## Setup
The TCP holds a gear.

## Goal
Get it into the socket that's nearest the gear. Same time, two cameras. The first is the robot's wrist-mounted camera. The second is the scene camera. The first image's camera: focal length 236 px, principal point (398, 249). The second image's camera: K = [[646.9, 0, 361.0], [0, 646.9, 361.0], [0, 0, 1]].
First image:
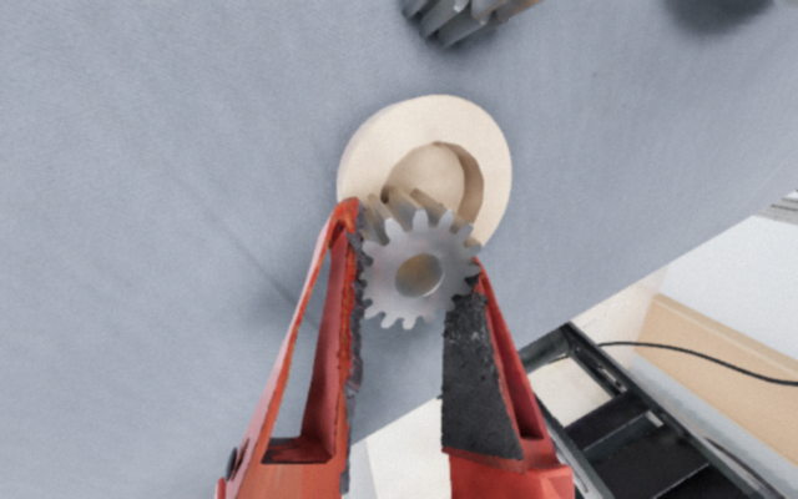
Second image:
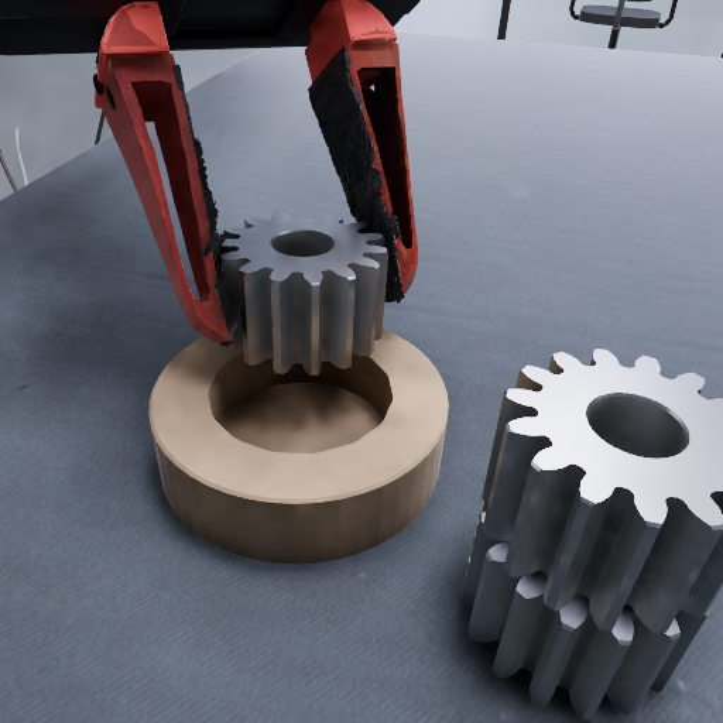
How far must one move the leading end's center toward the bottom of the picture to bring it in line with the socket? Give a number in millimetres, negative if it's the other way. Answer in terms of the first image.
-12.1
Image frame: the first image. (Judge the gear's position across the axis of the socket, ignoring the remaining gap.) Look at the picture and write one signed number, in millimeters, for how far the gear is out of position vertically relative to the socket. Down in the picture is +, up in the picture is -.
+12.1 mm
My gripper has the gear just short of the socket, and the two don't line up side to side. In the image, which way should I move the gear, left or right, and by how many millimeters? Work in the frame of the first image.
Right, 17.0 mm
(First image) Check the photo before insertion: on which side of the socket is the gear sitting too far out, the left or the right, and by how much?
The left, 17.0 mm
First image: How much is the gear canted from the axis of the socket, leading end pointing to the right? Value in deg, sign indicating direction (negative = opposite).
1
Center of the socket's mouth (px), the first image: (434, 203)
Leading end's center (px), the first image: (396, 240)
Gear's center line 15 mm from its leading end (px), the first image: (409, 260)
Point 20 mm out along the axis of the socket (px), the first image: (461, 221)
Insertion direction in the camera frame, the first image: [-0.30, -0.45, 0.84]
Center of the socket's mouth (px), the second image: (301, 389)
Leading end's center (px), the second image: (302, 329)
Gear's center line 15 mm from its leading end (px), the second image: (302, 279)
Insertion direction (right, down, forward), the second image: [-0.04, 0.81, 0.59]
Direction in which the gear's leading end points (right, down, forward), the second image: [-0.05, 0.82, 0.57]
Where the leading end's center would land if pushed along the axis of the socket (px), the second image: (303, 341)
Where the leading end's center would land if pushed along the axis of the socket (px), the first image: (393, 236)
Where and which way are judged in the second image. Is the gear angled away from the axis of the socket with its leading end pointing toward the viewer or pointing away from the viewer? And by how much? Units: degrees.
1° toward
